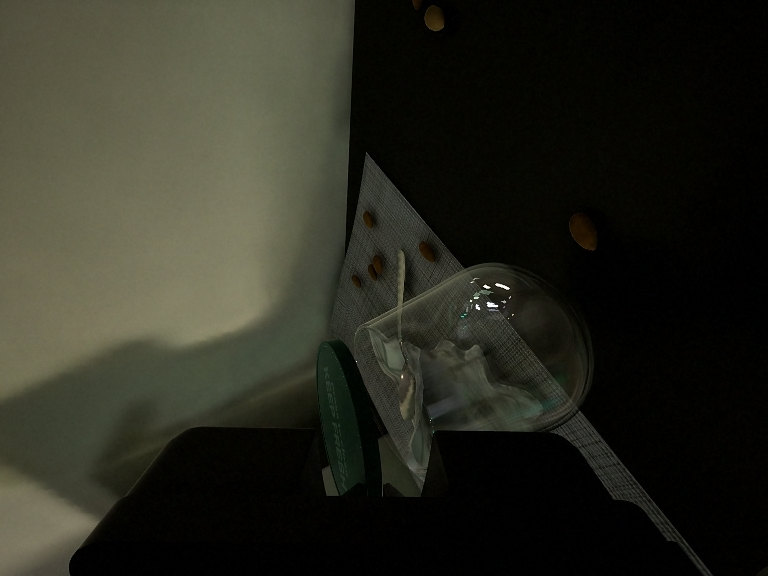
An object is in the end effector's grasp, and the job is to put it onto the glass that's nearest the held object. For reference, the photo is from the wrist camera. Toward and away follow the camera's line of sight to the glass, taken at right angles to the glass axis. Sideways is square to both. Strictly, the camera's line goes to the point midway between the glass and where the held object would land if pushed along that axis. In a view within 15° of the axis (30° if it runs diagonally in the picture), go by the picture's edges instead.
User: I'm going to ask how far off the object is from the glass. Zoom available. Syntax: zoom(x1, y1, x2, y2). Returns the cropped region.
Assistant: zoom(240, 246, 570, 576)
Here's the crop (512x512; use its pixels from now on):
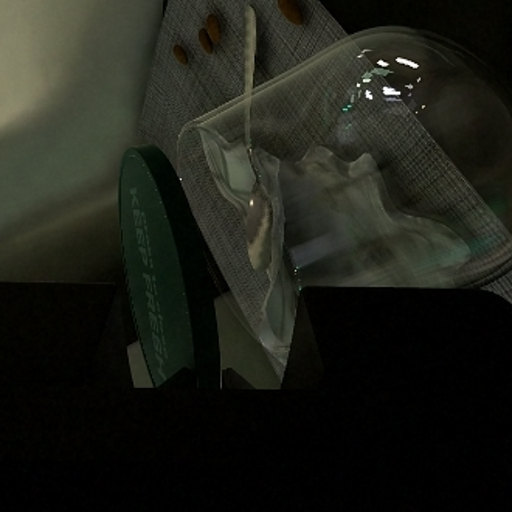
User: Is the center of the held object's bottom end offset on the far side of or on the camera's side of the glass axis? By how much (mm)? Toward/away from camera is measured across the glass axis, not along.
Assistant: far side, 31.4 mm
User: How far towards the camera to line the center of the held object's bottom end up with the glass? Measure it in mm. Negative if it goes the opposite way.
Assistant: 31.4
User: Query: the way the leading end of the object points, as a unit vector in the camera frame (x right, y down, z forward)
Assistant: [0.92, -0.11, 0.39]
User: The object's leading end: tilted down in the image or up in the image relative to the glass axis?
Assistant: down
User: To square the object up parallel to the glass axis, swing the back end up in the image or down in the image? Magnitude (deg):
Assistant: down, 11°
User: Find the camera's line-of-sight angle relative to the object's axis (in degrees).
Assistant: 77°
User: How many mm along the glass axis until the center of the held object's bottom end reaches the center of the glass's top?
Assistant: 13.6 mm
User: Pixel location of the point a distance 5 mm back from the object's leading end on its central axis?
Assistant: (154, 279)
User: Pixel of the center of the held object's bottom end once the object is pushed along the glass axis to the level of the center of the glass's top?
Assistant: (204, 257)
